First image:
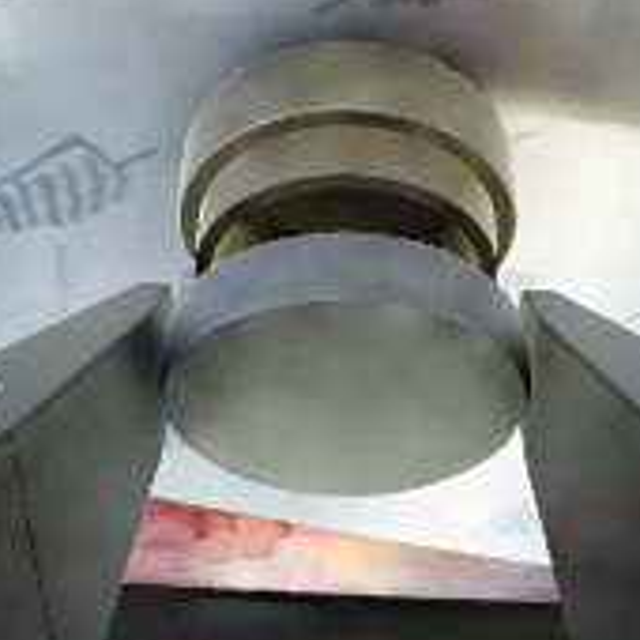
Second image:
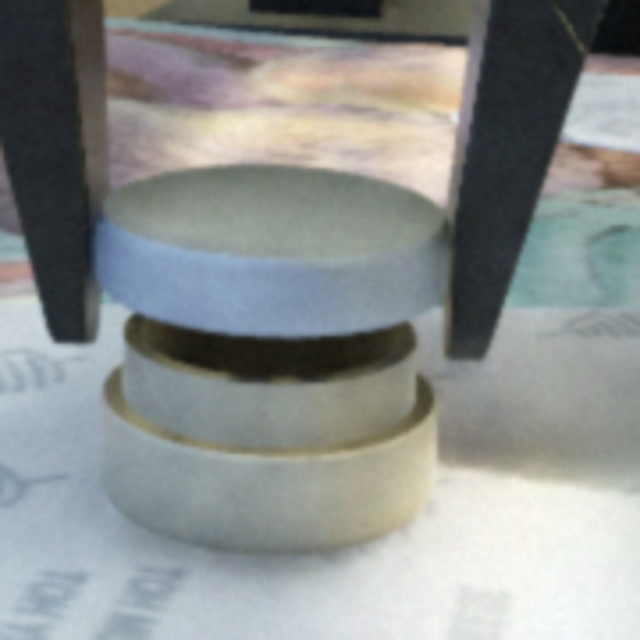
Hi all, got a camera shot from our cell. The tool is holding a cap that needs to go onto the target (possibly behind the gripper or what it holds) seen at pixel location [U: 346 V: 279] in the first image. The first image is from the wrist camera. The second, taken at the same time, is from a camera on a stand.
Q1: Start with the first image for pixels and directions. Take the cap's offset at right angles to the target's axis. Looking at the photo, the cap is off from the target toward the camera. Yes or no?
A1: No

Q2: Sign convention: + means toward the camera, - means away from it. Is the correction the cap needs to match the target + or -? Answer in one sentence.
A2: The correction is +.
